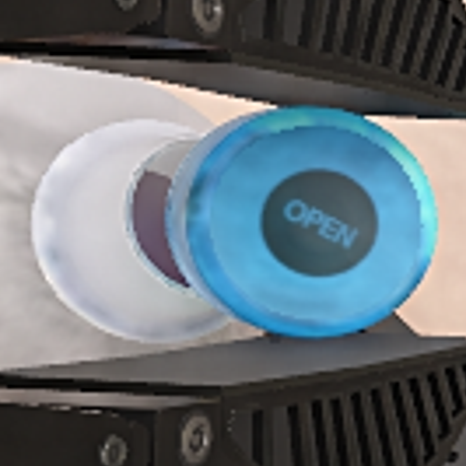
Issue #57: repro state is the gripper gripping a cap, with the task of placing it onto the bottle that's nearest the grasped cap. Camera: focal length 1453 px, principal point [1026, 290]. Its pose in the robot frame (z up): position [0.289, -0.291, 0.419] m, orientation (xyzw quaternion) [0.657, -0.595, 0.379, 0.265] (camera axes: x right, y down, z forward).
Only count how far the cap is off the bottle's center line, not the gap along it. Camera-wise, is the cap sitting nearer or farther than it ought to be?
farther

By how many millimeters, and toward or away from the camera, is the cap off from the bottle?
2 mm away from the camera.

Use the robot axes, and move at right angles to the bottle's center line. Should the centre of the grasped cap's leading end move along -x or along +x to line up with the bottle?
+x

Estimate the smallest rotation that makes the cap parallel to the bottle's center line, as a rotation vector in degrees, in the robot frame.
[16, 12, 0]

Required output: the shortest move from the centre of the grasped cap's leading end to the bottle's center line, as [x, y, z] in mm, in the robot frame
[1.7, 3.5, 0.0]

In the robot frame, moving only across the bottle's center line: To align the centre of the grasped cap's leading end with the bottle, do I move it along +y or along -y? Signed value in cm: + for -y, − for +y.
-0.4

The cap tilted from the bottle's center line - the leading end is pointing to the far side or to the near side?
Far side

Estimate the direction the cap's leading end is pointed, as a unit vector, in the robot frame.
[0.21, -0.27, -0.94]
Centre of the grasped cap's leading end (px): [293, 219]
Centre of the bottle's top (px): [212, 217]
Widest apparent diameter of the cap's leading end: 246 px
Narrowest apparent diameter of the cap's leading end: 222 px
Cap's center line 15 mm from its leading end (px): [317, 222]
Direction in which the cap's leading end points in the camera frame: [-0.60, -0.06, 0.79]
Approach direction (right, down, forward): [-0.81, 0.10, 0.57]
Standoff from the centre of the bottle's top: 1.6 cm
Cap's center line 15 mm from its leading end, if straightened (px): [353, 205]
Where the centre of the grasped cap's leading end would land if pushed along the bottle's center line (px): [236, 234]
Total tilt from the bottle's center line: 20 deg
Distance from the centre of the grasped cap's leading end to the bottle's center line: 0.4 cm
